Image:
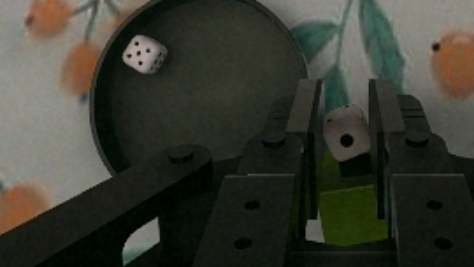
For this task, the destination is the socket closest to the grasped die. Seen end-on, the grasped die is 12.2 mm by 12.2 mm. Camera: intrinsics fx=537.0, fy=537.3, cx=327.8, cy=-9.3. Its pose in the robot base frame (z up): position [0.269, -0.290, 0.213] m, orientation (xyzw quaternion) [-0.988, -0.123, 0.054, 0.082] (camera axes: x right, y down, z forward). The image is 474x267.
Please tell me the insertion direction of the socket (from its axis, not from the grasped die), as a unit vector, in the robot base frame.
[0.37, -0.87, -0.32]
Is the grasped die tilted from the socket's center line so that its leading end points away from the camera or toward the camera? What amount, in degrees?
0°
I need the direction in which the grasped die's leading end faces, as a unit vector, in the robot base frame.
[0.59, -0.74, -0.32]
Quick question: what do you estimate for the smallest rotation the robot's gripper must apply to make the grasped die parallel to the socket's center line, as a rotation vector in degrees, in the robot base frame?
[-3, 4, -14]
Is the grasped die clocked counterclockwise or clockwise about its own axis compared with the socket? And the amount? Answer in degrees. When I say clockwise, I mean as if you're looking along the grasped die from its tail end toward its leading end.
1° clockwise
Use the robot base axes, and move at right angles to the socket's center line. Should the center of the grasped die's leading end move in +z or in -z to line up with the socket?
-z
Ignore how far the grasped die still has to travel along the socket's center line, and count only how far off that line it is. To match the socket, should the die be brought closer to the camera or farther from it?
Farther
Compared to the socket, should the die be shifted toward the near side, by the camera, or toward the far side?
Toward the far side, 2.0 mm.
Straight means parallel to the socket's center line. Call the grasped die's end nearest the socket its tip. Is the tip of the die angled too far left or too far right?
Too far right
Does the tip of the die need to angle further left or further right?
Further left
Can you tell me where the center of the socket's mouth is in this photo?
[362, 163]
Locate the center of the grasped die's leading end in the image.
[355, 149]
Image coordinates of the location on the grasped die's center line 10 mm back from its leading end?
[341, 119]
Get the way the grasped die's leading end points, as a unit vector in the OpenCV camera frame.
[0.41, 0.90, 0.13]
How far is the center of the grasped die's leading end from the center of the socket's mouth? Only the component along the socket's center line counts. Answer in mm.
5.6 mm
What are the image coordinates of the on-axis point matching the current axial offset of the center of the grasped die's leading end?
[359, 146]
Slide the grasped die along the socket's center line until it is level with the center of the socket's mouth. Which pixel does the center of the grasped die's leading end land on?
[358, 167]
